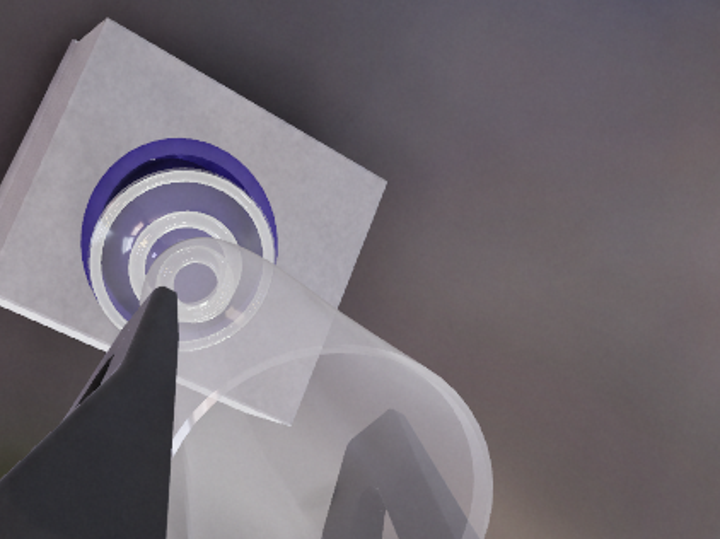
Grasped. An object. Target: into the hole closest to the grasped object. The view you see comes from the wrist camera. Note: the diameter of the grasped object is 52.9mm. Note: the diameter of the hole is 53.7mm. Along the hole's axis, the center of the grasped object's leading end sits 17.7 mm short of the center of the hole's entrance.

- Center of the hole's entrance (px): [183, 243]
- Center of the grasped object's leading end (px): [182, 261]
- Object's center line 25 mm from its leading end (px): [195, 284]
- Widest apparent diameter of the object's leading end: 188 px
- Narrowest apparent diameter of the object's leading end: 181 px
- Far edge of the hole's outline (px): [263, 238]
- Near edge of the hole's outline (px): [97, 249]
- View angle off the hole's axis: 21°
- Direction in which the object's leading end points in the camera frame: [-0.18, -0.26, 0.95]
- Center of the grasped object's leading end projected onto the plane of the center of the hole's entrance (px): [161, 262]
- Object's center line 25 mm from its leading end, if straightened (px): [217, 260]
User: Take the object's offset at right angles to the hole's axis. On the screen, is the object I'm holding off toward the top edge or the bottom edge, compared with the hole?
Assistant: bottom
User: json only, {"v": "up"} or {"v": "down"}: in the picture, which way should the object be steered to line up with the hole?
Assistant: {"v": "up"}
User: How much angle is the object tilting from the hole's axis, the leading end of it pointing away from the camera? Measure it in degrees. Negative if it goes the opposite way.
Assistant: 14
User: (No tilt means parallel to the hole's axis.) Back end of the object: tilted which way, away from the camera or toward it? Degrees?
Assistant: Toward the camera, 14°
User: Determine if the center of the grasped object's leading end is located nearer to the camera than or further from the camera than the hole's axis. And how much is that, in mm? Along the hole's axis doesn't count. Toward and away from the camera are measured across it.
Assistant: 7.6 mm nearer
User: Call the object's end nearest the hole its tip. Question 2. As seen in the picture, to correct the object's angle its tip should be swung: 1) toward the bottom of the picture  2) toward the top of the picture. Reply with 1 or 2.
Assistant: 1
